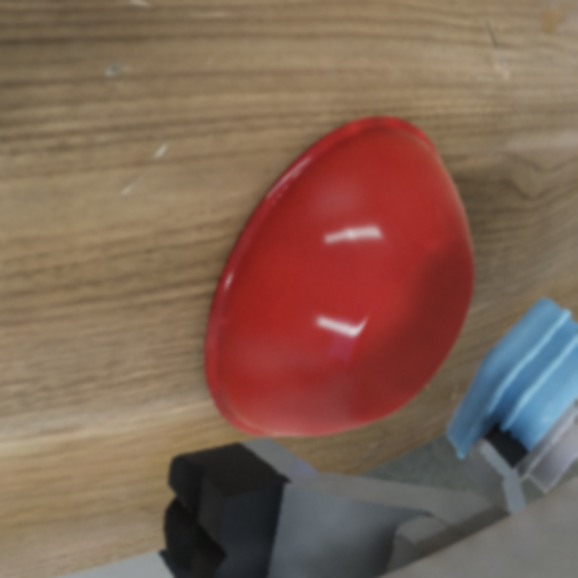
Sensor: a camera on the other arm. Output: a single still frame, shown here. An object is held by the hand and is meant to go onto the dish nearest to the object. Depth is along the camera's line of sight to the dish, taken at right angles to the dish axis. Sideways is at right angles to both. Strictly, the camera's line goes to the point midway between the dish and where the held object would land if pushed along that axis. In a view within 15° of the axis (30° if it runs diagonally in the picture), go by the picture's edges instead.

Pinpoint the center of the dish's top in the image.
(416, 334)
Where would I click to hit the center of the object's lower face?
(493, 366)
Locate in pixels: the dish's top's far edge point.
(450, 355)
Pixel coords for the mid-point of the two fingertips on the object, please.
(532, 381)
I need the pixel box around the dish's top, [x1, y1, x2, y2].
[345, 237, 476, 422]
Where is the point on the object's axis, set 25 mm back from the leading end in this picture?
(534, 408)
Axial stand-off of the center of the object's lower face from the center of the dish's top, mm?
41.9 mm
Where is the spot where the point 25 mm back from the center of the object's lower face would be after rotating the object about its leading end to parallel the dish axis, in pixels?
(539, 397)
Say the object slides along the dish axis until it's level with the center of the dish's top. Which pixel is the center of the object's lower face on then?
(420, 318)
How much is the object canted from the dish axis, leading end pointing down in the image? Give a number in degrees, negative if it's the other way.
-9
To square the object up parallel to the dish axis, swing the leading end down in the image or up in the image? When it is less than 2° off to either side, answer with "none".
down
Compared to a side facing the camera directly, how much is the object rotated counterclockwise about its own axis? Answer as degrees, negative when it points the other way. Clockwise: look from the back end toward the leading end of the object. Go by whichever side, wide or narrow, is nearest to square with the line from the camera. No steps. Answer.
-35
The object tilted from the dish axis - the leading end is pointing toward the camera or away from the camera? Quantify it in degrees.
11° toward
